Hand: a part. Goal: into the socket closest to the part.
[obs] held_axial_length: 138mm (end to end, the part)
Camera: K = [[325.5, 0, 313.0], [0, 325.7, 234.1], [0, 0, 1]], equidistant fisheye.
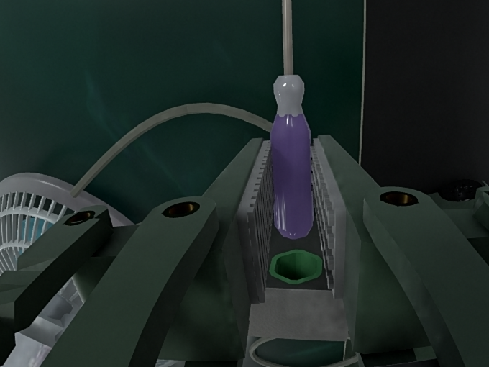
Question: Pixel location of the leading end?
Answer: [295, 233]
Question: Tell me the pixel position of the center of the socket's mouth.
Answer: [296, 265]
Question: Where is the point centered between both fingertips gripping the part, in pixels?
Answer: [292, 168]
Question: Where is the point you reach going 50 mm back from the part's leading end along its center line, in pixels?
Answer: [289, 108]
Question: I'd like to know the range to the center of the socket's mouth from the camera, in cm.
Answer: 15.6 cm
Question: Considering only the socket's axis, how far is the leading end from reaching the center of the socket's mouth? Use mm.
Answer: 25.2 mm
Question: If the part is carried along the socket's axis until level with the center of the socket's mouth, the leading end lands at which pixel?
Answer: [296, 280]
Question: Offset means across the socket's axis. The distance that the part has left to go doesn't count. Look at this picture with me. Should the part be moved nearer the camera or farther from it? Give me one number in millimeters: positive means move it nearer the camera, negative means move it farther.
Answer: -10.5 mm
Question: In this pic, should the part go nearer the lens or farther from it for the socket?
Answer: Farther
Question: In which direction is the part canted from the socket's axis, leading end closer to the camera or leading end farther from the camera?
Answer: Closer
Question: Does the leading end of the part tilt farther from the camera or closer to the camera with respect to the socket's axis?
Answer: Closer
